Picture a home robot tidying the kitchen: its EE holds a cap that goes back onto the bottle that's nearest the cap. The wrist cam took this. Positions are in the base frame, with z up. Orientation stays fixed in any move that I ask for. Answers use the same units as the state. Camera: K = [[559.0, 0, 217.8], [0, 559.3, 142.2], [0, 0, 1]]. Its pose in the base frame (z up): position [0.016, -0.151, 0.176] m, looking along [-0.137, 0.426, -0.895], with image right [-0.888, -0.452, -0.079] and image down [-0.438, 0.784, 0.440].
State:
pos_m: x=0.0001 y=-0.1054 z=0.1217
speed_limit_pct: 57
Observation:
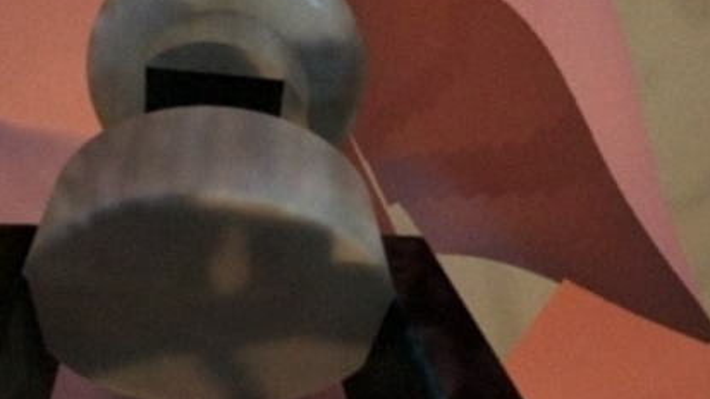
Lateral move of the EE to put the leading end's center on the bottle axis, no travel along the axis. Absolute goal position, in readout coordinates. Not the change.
x=0.0031 y=-0.1064 z=0.1217
